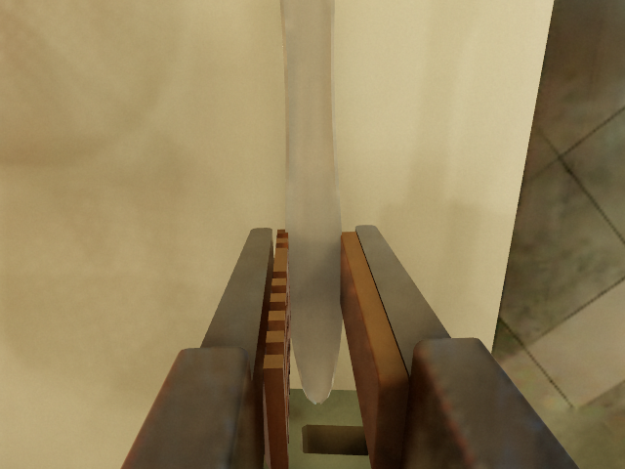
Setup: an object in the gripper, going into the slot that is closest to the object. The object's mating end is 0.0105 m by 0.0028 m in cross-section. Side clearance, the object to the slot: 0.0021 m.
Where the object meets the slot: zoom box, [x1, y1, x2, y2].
[230, 179, 520, 469]
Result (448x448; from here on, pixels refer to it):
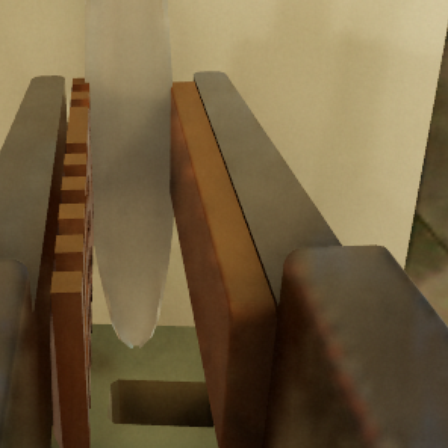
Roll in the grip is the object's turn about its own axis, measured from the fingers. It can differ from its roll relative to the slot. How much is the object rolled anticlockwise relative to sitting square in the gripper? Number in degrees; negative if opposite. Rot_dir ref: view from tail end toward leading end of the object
2
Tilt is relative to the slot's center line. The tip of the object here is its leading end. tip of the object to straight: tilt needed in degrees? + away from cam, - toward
+5°
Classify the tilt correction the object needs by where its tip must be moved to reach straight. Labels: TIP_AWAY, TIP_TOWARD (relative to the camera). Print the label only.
TIP_AWAY
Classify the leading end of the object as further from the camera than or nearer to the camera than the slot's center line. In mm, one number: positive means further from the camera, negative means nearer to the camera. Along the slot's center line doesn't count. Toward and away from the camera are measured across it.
4.9
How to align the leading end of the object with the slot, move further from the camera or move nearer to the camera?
nearer
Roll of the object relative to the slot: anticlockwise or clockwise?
anticlockwise
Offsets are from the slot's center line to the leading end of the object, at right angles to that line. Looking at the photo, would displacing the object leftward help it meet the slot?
No
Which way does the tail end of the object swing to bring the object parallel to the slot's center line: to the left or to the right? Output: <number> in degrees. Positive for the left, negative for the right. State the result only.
0
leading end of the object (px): (135, 341)
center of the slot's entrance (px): (163, 402)
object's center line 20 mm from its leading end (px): (131, 213)
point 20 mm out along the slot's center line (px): (162, 284)
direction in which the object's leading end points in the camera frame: [0.03, 0.95, 0.30]
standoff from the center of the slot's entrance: 5.8 mm
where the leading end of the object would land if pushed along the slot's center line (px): (136, 372)
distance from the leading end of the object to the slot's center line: 6.1 mm
